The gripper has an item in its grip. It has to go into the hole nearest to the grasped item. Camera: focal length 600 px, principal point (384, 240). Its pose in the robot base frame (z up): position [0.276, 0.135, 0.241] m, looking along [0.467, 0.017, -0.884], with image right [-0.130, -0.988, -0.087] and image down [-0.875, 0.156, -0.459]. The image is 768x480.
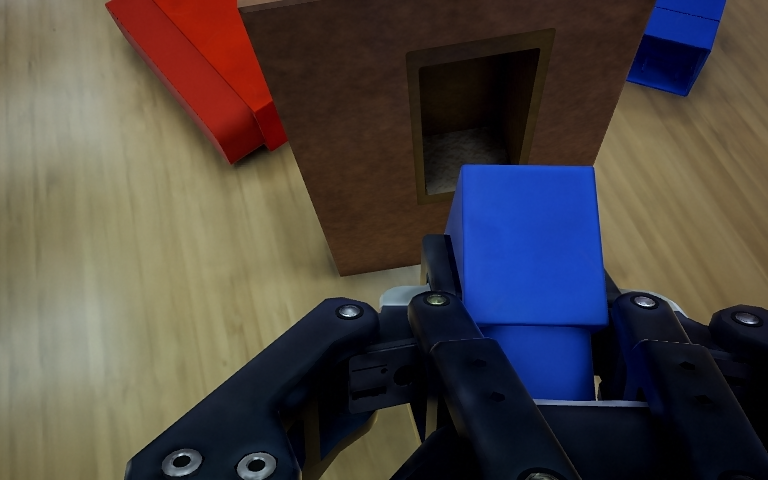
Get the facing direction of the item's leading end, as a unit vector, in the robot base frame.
[0.97, -0.16, 0.15]
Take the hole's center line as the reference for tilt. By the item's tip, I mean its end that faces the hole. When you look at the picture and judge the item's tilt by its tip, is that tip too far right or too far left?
The tip is too far right.
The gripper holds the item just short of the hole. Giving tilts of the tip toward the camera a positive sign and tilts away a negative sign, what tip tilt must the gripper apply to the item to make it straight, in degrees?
-7°
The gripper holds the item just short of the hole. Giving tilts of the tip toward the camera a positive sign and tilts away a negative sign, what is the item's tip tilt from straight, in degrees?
+7°
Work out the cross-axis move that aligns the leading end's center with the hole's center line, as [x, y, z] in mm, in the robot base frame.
[0.0, 2.6, -0.8]
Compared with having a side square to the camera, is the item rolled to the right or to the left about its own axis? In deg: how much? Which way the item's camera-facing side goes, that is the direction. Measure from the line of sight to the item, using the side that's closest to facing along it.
right, 11°
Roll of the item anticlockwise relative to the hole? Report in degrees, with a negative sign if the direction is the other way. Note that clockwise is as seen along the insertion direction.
-4
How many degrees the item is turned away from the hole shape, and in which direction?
4° clockwise
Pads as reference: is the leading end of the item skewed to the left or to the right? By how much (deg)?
0°
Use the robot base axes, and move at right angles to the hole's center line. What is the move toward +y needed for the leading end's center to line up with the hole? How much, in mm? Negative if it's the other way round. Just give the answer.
2.6
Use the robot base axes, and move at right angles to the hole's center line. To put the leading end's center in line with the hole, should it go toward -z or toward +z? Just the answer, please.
-z
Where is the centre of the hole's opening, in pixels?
(474, 132)
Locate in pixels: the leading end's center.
(504, 212)
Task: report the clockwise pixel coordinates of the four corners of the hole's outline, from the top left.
(418, 67), (541, 47), (515, 181), (425, 195)
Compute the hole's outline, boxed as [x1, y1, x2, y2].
[418, 47, 541, 195]
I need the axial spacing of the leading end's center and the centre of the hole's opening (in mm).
29.8 mm
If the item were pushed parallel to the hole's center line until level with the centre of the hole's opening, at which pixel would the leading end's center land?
(482, 129)
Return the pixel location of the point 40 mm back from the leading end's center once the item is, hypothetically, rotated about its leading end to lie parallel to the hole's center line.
(539, 347)
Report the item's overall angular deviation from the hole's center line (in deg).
13°
